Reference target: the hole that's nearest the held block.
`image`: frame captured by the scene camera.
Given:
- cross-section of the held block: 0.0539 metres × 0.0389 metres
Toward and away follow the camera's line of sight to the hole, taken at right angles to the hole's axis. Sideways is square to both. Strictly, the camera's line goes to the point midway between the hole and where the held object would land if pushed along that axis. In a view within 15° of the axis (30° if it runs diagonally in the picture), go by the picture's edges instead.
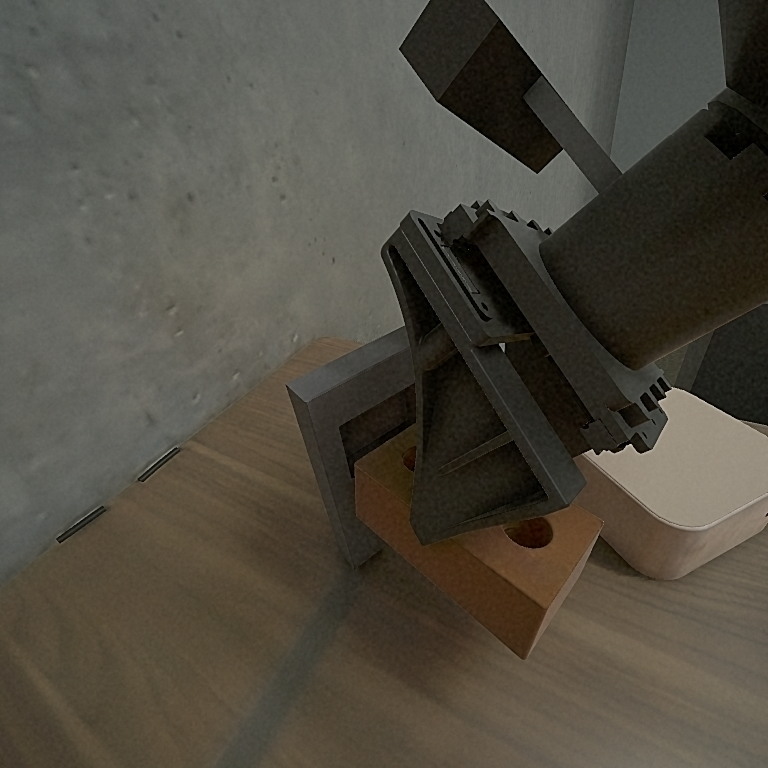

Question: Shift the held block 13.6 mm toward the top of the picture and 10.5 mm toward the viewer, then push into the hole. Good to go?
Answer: Not yet. Swing the held block's rear end 5.2° toward the bottom of the picture and 6.2° toward the viewer, pivoting on its leading end. Twist it 8.3° anticlockwise, as seen from its rear end. Then make that move, and guide it straight in.
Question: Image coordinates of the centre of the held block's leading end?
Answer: (390, 464)
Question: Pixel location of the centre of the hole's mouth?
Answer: (385, 429)
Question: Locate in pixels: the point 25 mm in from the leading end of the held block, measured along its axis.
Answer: (424, 489)
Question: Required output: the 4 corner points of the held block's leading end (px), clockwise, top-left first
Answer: (352, 462), (423, 416), (419, 466), (354, 515)
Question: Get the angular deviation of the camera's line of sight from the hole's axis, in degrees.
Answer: 51.0
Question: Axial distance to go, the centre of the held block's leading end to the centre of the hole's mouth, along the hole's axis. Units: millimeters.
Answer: 10.0 mm
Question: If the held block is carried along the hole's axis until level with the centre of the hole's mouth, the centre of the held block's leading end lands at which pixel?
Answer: (379, 455)
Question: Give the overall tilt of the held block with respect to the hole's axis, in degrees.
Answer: 8.1
